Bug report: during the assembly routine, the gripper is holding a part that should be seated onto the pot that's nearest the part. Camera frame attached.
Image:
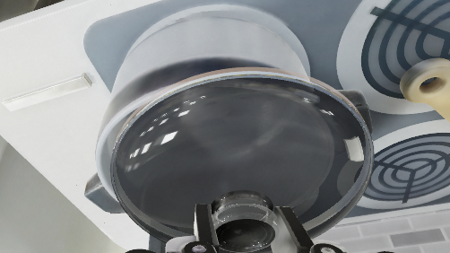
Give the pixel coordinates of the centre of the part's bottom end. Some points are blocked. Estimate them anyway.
(237,174)
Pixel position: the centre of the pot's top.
(213,174)
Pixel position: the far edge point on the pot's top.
(220,229)
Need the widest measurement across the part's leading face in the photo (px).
259 px
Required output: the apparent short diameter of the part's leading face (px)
172 px
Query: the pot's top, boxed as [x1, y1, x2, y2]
[95, 82, 335, 229]
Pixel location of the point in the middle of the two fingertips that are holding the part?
(240,224)
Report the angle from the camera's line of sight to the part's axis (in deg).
50°
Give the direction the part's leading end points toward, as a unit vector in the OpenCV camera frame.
[0.01, -0.73, 0.68]
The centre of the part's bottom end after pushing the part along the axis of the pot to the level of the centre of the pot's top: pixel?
(236,162)
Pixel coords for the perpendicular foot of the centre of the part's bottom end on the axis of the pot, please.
(214,186)
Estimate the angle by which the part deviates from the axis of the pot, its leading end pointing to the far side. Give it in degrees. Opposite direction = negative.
5
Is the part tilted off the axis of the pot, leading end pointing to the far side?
Yes
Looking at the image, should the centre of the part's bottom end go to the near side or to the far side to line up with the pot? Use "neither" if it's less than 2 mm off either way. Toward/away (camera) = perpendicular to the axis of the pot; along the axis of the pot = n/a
Far side
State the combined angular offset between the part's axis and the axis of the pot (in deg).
5°
